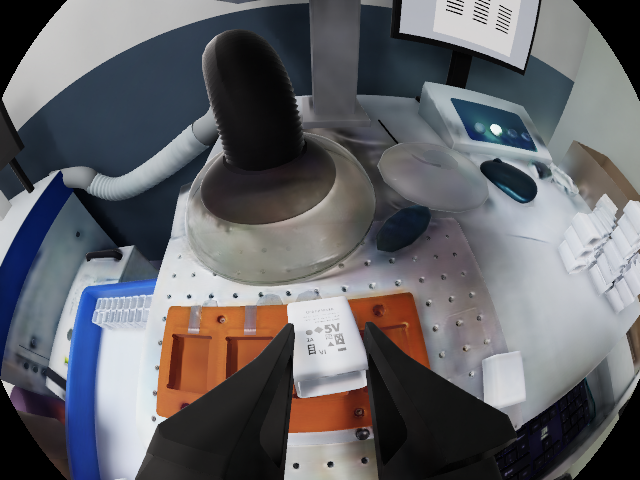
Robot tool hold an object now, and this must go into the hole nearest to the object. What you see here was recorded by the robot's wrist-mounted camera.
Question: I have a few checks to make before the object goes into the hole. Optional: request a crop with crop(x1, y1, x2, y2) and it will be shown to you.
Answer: crop(260, 270, 400, 410)
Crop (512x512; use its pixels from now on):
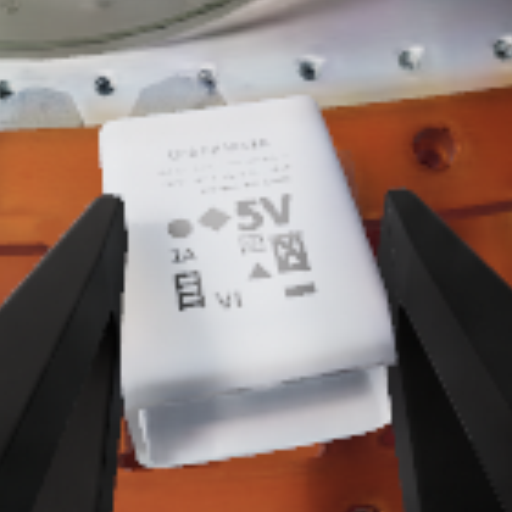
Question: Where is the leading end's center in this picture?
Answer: (237, 313)
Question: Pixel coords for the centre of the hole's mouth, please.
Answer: (211, 348)
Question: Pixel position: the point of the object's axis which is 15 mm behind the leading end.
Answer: (237, 261)
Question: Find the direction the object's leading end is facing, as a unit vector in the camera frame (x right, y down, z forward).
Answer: [0.02, 0.84, 0.55]
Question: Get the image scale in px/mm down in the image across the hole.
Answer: 5.0
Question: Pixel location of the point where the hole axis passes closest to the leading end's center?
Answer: (204, 313)
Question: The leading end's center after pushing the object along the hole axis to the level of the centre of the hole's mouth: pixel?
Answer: (236, 348)
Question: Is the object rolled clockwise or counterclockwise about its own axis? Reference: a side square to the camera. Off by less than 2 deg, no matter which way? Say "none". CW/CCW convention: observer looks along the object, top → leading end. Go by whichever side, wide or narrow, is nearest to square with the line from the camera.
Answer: Counterclockwise
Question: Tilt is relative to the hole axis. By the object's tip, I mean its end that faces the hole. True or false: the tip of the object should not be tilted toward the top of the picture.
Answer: False
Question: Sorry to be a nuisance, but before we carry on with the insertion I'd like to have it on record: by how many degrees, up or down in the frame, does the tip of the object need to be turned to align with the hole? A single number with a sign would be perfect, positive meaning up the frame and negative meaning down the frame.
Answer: +19°
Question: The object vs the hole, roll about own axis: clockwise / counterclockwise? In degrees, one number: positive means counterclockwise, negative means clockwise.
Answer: 6
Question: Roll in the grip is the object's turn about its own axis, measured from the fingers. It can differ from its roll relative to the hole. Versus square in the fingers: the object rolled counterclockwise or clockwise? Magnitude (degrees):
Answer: 10 deg counterclockwise
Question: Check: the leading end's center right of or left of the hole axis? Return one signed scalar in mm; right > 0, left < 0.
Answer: 4.9
